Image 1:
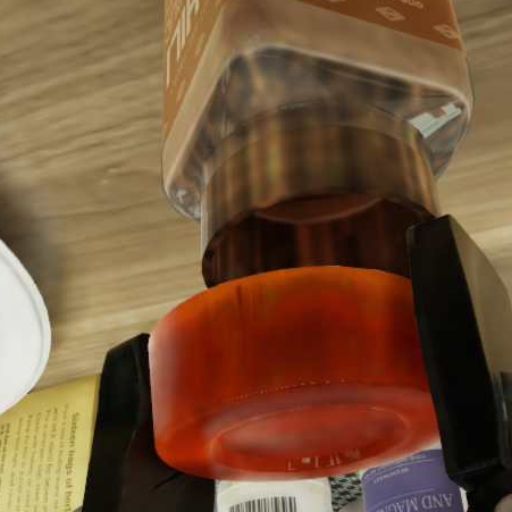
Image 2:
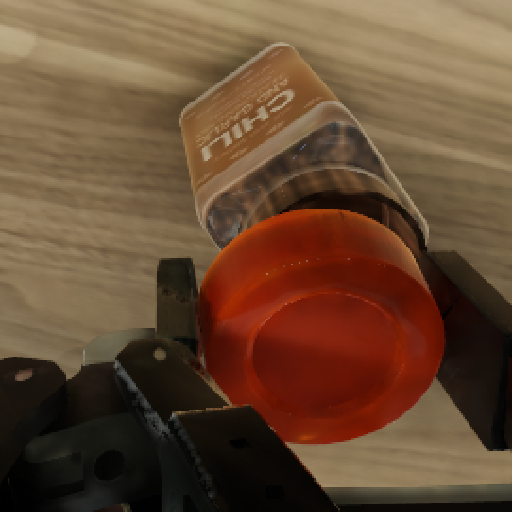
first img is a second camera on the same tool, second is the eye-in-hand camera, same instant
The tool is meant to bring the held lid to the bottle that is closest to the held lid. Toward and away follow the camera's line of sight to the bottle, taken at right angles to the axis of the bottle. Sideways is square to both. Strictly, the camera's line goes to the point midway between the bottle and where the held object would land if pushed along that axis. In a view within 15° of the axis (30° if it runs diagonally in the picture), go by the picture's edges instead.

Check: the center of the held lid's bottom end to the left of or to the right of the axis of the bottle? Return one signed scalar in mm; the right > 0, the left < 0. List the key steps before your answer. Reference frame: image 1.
Leading end at (296, 337), bottle at (325, 266)
Gap along the axis ≈ 8.3 mm
Pushed straight on, it lands at (292, 291)
Its miss has a component of 34.8 px to the left
Scale that way ≈ 6.53 px/mm
Offset = 34.8 / 6.53 = 5.3 mm
Answer: -5.3
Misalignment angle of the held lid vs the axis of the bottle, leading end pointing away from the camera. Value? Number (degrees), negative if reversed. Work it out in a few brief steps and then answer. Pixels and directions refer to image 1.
If it were straight, the held lid would be seen about 60° from end-on
It's seen about 66° from end-on
Its rear end leans 66 - 60 = 6° further from the camera, so its leading end points nearer to the camera
Answer: -6
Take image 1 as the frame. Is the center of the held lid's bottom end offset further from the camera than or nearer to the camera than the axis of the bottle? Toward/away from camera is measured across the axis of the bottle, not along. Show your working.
Image 1: leading end at (296, 337), bottle at (325, 266)
Image 2: leading end at (308, 305), bottle at (338, 271)
Let g be the gap along the axis, d the offset away from image 1's camera, and s the offset to the right in image 1
s ≈ -5.3 mm
In image 1 it looks 10.2 mm out along the axis: 0.82 g + 0.57 d + 0.01 s = 10.2
In image 2 it looks -8.1 mm across the axis (right is positive): -0.82 d + 0.57 s = -8.1
Solving: g = 8.2 mm, d = 6.2 mm
Answer: further
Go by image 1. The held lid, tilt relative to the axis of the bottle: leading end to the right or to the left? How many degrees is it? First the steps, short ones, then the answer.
Leading end at (296, 337)
10 mm back along its center line: (304, 400)
If it were straight, that would be at (301, 397)
The difference has a component of 2.3 px to the right
At about 6.92 px/mm, that's 2.3 / 6.92 = 0.3 mm
Its rear end leans asin(0.3 / 10) = 2° that way, so its leading end points to the left
Answer: 2° left
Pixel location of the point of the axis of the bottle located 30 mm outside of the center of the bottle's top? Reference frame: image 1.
(346, 455)
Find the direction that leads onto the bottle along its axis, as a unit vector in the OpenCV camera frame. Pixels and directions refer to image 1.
[-0.06, -0.82, 0.57]
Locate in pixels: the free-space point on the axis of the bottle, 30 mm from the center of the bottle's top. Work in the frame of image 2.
(379, 351)
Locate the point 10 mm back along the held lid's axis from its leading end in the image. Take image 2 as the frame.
(318, 336)
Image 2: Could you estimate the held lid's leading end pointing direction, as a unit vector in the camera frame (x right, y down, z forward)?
[0.01, -0.46, 0.89]
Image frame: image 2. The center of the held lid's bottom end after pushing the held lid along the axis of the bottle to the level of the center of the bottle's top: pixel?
(300, 285)
